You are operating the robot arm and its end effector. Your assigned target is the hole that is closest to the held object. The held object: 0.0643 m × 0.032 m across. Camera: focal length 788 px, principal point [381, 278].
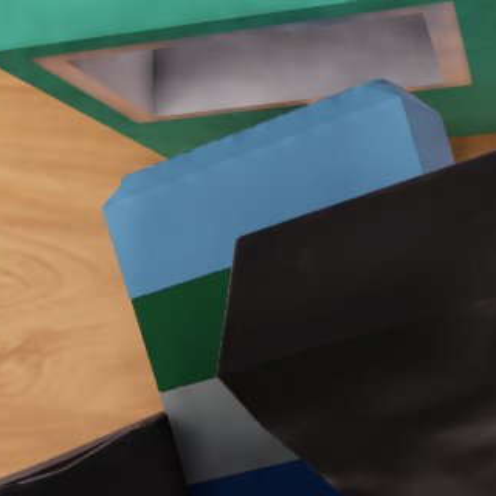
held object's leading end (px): [269, 136]
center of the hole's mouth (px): [268, 72]
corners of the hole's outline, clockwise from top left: [64, 61], [422, 12], [445, 82], [153, 117]
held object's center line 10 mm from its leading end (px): [283, 183]
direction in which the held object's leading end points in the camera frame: [-0.29, -0.96, -0.01]
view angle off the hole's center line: 69 degrees
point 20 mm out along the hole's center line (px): [271, 170]
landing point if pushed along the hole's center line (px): [267, 79]
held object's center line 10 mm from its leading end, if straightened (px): [271, 184]
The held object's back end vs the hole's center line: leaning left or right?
right
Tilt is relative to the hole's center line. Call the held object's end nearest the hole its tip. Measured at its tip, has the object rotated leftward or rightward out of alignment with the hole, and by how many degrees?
Leftward, 15°
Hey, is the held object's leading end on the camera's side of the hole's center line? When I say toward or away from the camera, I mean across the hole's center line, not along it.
no
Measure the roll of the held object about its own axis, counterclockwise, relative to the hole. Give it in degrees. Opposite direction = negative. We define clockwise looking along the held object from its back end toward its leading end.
8
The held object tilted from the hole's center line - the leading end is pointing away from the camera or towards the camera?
towards
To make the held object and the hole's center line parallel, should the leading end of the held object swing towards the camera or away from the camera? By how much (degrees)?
5 degrees away
